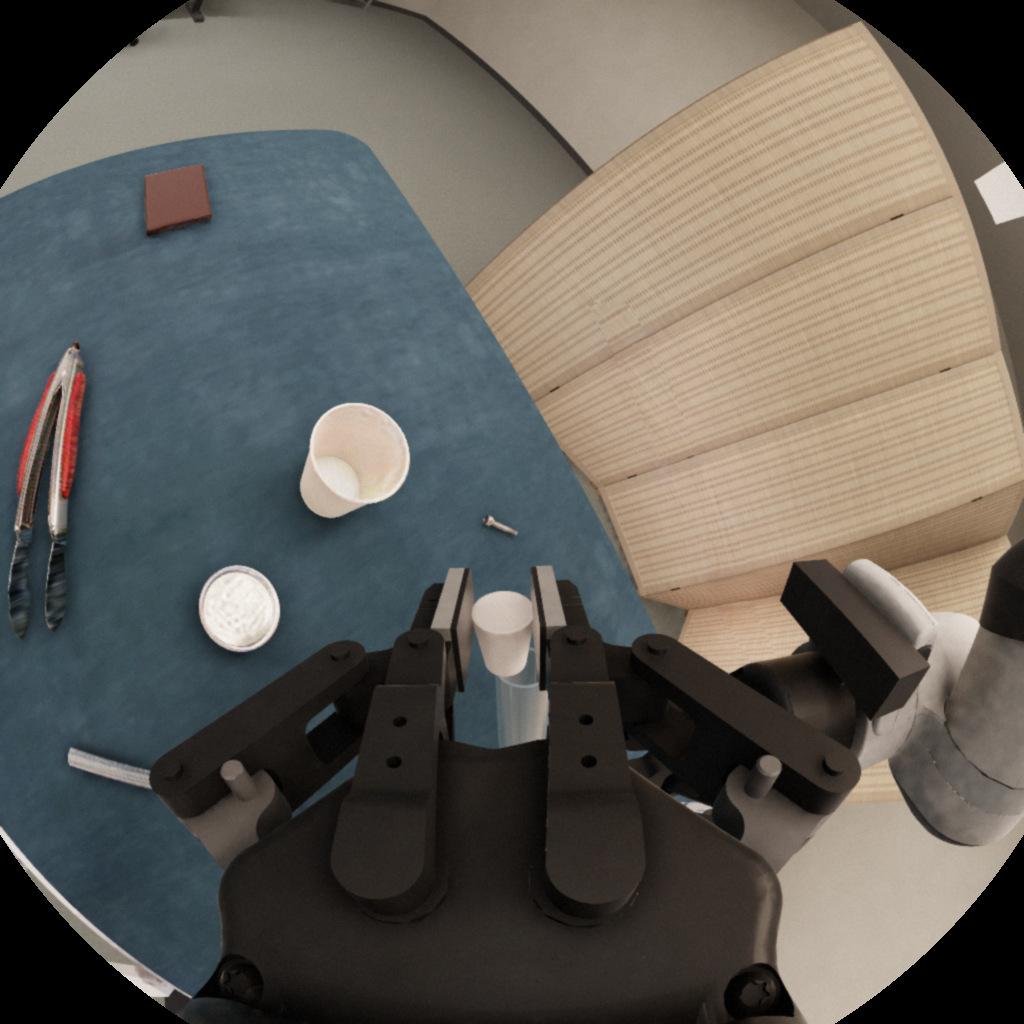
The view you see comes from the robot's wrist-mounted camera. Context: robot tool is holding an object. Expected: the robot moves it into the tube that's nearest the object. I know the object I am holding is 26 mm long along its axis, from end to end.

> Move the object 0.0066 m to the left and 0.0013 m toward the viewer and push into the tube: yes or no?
No. That move goes the wrong way. Tilt the object's rear end 5° away from the viewer, pivoting on its leading end. Move the object 0.0066 m to the right and 0.0013 m toward the viewer. Then slide it straight in.

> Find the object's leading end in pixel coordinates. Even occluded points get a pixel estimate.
(505, 661)

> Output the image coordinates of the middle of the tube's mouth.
(523, 665)

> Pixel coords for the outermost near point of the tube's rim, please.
(524, 684)

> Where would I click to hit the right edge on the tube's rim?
(549, 665)

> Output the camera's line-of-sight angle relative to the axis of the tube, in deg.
44°

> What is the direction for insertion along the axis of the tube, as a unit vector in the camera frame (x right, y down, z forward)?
[0.00, 0.91, 0.42]

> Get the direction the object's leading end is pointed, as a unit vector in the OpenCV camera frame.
[0.02, 0.87, 0.50]

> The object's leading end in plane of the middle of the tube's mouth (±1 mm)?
yes

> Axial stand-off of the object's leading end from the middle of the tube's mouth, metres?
0.0007 m

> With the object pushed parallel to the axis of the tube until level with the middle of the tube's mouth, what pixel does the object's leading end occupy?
(505, 663)

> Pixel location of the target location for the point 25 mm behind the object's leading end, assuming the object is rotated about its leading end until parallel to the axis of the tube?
(504, 608)

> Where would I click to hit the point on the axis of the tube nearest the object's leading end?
(523, 664)
